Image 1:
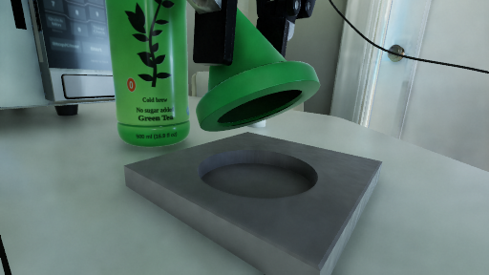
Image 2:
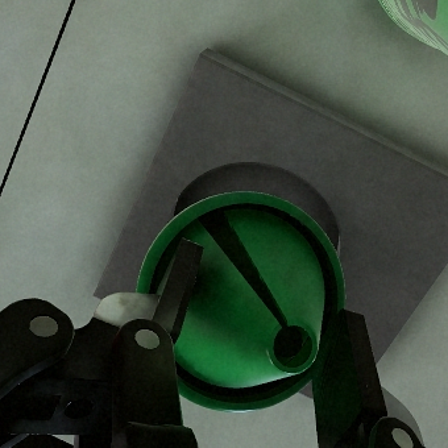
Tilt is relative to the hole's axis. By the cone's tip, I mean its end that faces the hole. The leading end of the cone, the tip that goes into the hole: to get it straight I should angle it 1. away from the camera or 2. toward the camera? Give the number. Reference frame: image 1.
1

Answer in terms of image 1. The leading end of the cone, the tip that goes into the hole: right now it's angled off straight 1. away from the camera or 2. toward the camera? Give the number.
2

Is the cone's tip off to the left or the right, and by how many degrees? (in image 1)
The right, 22°
